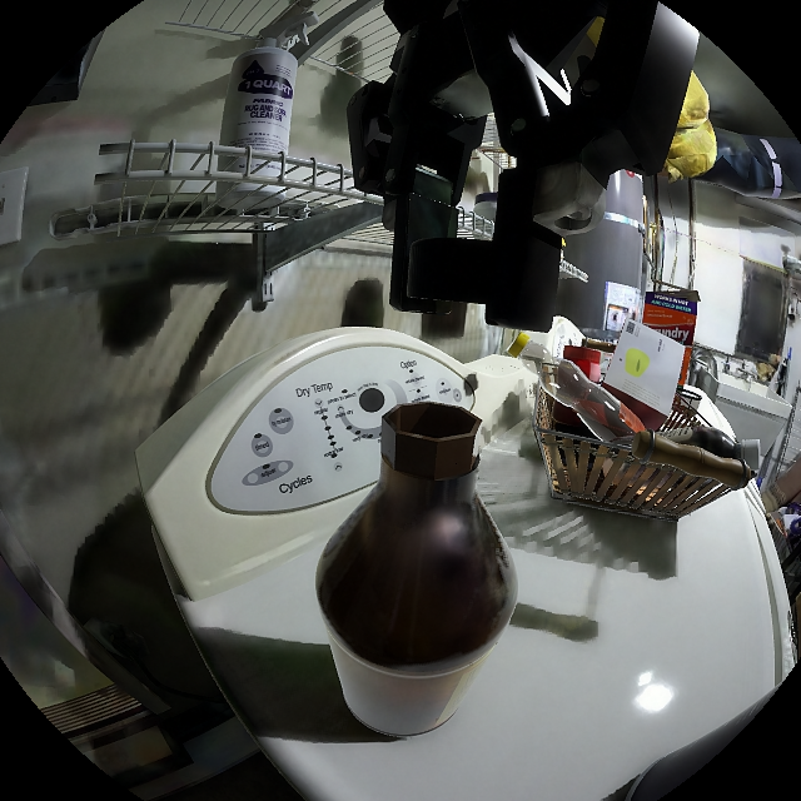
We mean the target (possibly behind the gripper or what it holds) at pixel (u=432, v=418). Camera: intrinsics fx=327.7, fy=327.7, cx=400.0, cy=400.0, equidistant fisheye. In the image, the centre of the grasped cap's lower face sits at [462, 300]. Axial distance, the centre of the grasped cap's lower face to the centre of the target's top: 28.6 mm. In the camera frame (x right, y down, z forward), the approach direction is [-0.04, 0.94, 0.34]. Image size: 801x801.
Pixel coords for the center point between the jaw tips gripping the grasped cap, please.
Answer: [462, 321]
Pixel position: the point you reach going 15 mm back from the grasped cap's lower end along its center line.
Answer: [466, 247]
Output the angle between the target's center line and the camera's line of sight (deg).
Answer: 67°
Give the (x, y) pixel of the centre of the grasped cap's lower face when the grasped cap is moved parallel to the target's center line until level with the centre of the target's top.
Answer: [454, 398]
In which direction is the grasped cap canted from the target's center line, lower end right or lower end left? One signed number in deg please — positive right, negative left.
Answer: -1
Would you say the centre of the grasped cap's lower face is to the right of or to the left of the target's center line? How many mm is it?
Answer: right, 5 mm
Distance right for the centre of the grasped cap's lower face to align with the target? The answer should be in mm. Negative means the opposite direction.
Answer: -5
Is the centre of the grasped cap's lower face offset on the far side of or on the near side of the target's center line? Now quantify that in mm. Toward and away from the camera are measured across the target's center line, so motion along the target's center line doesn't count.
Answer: far side, 17 mm
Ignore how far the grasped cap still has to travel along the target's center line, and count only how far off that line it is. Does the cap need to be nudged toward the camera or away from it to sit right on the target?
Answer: Toward it
